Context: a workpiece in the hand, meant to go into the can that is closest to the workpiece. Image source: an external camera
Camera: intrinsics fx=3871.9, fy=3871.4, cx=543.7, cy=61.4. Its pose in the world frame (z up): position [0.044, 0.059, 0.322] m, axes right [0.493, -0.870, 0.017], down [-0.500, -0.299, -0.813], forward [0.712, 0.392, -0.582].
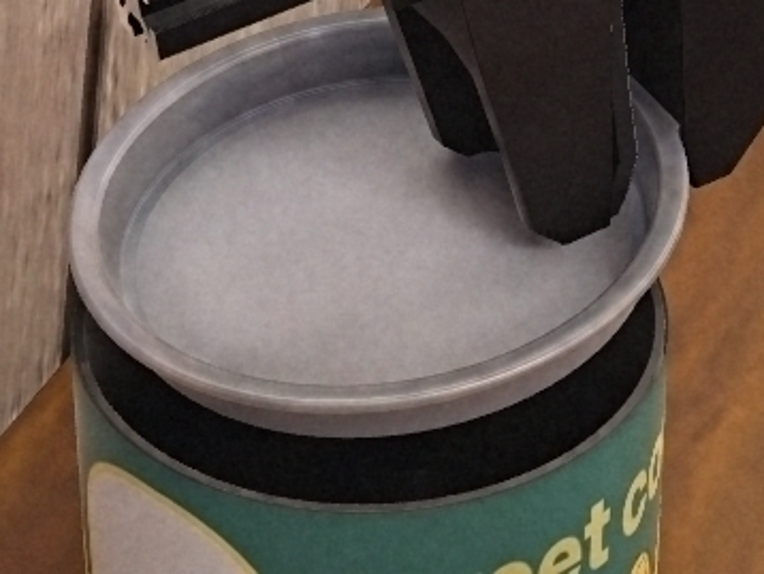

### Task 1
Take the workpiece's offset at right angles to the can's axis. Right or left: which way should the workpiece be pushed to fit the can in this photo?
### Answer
It should be pushed to the left.
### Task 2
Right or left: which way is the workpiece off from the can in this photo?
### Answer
It's off to the right.
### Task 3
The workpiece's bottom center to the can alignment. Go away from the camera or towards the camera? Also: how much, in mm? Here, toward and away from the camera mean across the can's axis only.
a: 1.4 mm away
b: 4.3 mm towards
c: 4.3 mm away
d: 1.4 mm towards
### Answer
b
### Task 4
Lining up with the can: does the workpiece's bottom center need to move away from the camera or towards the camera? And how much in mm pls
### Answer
4.3 mm towards
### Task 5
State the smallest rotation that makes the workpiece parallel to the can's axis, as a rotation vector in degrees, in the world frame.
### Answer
[4, 5, 0]
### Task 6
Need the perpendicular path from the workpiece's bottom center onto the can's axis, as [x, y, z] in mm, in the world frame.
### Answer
[-4.5, -0.9, 0.0]
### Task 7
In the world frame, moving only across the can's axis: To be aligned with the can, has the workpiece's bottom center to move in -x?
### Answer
Yes
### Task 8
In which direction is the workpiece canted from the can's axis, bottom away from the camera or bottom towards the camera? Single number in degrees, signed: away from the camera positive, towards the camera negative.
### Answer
1.9
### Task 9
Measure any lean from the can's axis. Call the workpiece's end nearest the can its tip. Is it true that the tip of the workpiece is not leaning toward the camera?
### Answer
Yes
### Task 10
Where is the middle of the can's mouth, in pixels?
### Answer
[369, 317]
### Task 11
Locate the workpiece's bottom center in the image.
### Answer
[384, 252]
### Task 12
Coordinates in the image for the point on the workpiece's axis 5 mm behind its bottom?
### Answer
[379, 217]
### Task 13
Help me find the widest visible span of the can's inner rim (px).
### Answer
572
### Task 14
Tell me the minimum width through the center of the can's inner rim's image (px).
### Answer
361
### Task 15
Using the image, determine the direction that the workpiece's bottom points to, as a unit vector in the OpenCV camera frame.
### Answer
[0.08, 0.79, 0.61]
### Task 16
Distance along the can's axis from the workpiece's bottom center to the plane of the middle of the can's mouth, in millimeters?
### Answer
5.6 mm
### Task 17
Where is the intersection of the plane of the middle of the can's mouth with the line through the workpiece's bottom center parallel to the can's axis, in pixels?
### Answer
[385, 292]
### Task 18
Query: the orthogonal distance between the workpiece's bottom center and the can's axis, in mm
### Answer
4.6
